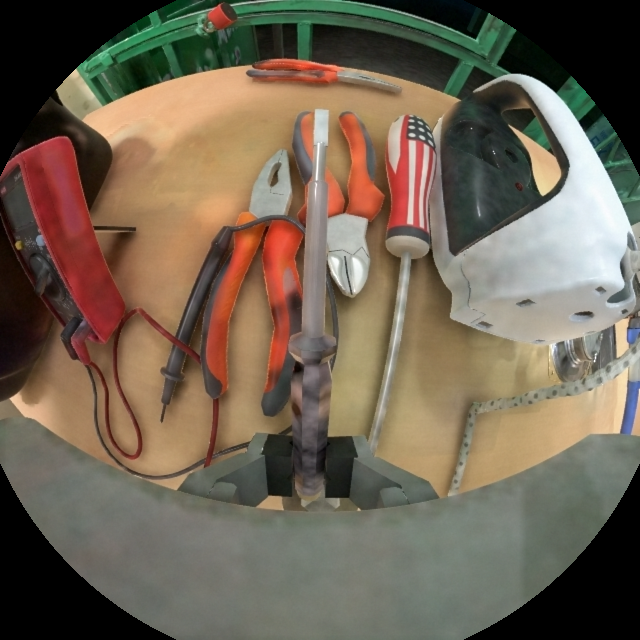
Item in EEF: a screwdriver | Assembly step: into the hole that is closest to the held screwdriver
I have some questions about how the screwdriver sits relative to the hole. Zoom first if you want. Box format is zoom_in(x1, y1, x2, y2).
zoom_in(230, 410, 350, 530)
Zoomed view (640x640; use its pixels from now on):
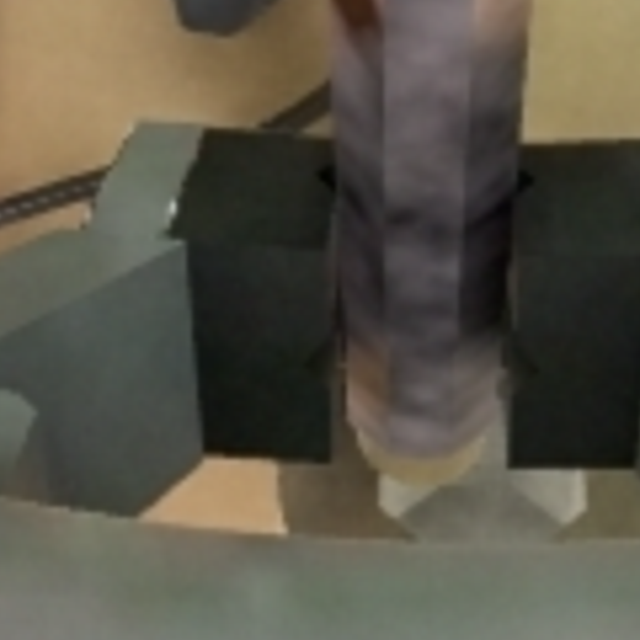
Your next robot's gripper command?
Shift the screwdriver 5.0 mm right and 2.6 mm to the near side. Then push it straight in.
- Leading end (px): [421, 440]
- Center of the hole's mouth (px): [482, 475]
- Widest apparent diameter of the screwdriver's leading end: 123 px
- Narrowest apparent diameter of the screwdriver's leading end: 98 px
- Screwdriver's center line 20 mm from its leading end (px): [424, 306]
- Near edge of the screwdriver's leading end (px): [418, 490]
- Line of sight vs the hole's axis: 30°
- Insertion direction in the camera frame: [-0.03, 0.95, 0.30]
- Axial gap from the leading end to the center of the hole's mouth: 1.4 mm
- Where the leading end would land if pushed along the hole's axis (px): [421, 448]
